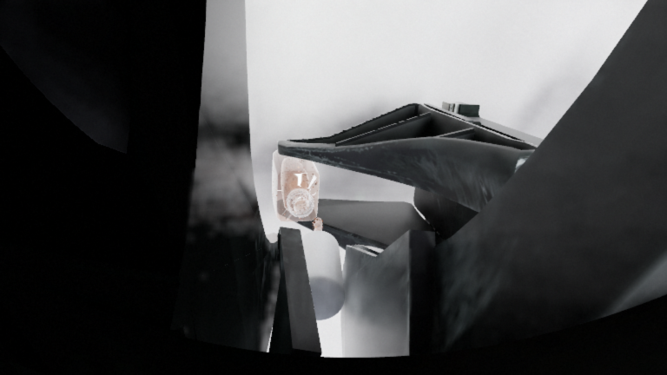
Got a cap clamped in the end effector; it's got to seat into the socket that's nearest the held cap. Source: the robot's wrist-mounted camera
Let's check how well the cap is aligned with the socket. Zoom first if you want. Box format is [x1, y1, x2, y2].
[260, 180, 360, 280]
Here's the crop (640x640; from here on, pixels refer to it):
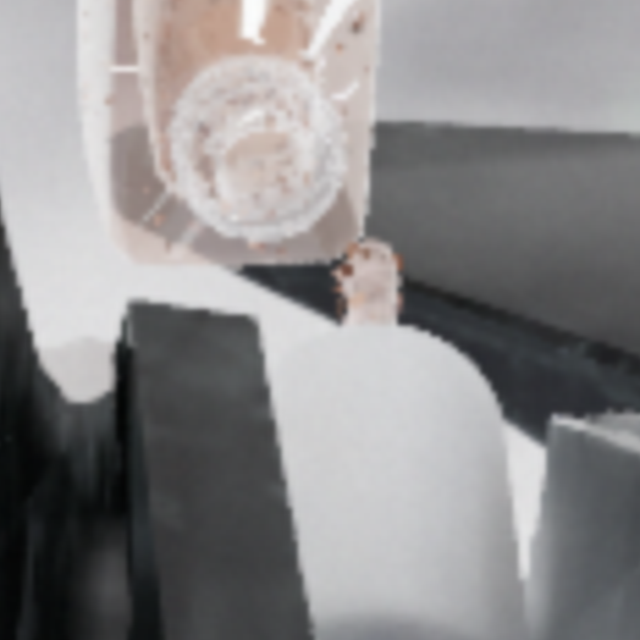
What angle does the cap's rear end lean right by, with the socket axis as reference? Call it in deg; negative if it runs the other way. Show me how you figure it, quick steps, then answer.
Leading end at (368, 263)
30 mm back along its center line: (370, 493)
If it were straight, that would be at (460, 503)
The difference has a component of 81.3 px left
At about 18.76 px/mm, that's 81.3 / 18.76 = 4.3 mm
Its rear end leans asin(4.3 / 30) = 8° that way, so its leading end points right
So: -8
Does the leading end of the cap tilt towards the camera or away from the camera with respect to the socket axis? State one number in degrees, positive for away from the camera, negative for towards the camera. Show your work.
Leading end at (368, 263)
30 mm back along its center line: (370, 493)
If it were straight, that would be at (460, 503)
The difference has a component of 36.5 px towards the camera
At about 15.91 px/mm, that's 36.5 / 15.91 = 2.3 mm
Its rear end leans asin(2.3 / 30) = 4° that way, so its leading end points away from the camera
So: +4
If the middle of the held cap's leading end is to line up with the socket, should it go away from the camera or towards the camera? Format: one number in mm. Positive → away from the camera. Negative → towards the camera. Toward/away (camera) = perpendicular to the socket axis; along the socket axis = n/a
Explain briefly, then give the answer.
Leading end at (368, 263), socket at (266, 173)
Gap along the axis ≈ 10.2 mm
Pushed straight in, it lands at (344, 200)
Its miss has a component of 51.2 px away from the camera
Scale that way ≈ 13.14 px/mm
Offset = 51.2 / 13.14 = 3.9 mm
So: -3.9
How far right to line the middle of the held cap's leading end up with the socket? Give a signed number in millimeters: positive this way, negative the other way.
-4.5
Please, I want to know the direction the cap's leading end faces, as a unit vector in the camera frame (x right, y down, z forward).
[-0.04, -0.32, 0.95]
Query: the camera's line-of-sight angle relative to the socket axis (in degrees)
24 degrees
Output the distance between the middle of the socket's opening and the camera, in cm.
16.1 cm
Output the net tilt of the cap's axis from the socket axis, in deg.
9 degrees
